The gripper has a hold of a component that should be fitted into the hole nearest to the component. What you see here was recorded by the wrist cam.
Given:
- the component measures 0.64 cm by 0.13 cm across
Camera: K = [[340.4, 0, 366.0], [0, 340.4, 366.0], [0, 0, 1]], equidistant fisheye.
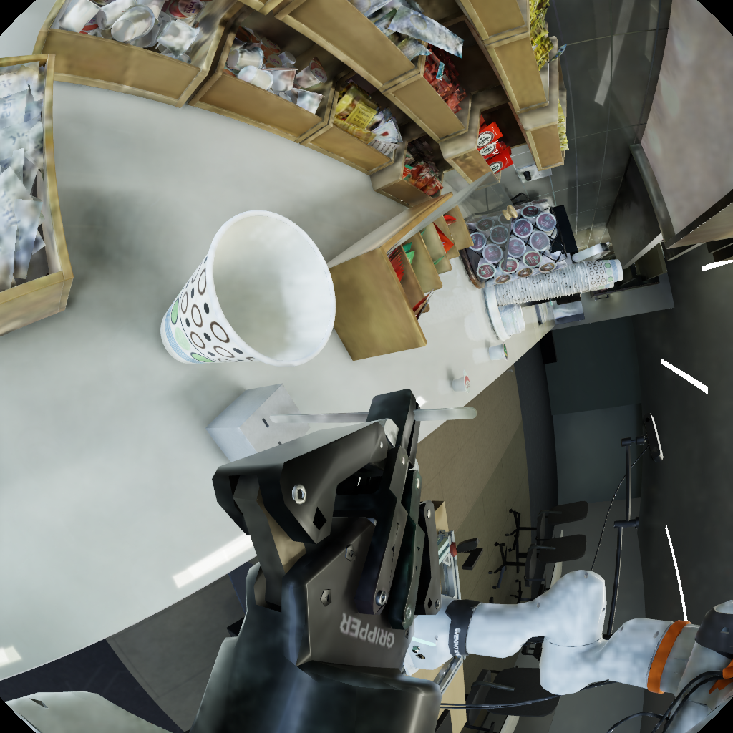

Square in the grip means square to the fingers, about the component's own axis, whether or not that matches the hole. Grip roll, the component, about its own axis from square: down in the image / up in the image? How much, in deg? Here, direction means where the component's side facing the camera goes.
Hard to tell from this view: probably between 14 degrees up and 18 degrees down. A closer look or another angle would help.
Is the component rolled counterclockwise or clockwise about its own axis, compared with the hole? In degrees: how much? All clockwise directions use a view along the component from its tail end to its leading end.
Hard to tell from this view: somewhere between 11 degrees clockwise and 21 degrees counterclockwise. A closer look or another angle would help.
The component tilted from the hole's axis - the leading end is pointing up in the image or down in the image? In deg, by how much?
2 degrees up
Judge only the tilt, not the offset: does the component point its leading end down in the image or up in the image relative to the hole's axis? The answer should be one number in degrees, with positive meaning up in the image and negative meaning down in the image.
2
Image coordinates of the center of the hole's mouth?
x=265, y=423
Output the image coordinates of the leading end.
x=270, y=418
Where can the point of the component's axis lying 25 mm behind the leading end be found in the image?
x=295, y=418
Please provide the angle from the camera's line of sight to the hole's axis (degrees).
37
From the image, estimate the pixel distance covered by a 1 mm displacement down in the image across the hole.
1.4
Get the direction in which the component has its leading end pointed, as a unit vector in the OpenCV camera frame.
[-0.81, 0.11, 0.57]
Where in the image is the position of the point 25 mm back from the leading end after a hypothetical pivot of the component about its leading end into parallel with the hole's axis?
x=294, y=417
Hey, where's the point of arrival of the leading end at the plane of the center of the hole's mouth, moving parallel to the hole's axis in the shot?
x=265, y=419
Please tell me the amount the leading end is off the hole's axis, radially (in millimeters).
3
